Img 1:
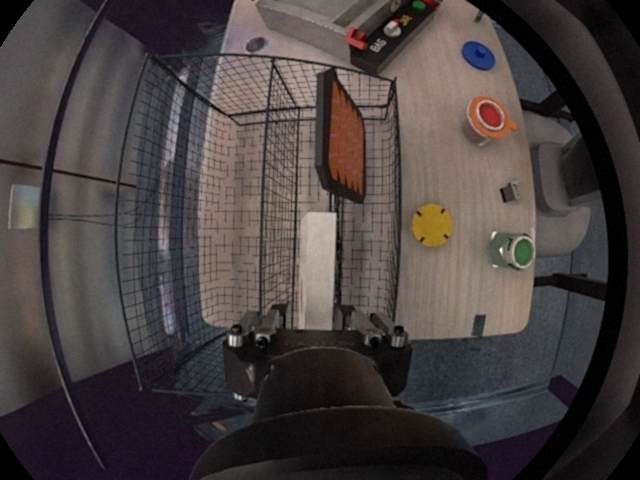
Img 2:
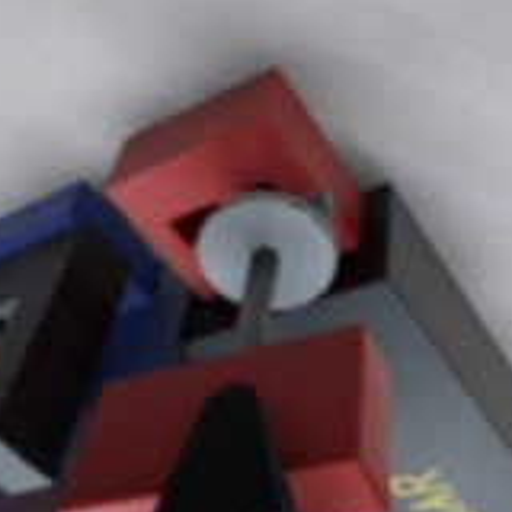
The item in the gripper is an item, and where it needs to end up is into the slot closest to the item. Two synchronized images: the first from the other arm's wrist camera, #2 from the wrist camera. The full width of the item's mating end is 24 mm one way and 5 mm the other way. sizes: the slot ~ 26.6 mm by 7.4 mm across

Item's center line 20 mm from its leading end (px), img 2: (262, 275)

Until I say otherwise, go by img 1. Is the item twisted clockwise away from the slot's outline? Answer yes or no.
Yes
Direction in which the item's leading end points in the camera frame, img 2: [0.14, -0.56, 0.82]
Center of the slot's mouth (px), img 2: (227, 215)
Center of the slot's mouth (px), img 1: (427, 3)
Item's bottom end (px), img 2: (275, 210)
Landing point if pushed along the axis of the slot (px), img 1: (434, 5)
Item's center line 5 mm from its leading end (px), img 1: (435, 1)

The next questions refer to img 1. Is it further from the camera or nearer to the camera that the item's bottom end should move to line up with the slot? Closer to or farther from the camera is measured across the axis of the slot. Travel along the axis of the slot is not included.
Further

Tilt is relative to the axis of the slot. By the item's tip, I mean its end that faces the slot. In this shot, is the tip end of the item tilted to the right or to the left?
It's tilted to the left.
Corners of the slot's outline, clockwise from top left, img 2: (167, 222), (270, 180), (290, 206), (187, 246)
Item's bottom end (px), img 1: (434, 3)
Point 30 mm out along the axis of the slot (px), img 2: (199, 321)
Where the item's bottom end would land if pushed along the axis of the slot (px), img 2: (280, 183)

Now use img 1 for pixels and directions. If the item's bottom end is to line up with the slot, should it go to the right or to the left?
Left

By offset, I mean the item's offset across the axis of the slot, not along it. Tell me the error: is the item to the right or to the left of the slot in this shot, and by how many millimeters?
To the right, 14.9 millimeters
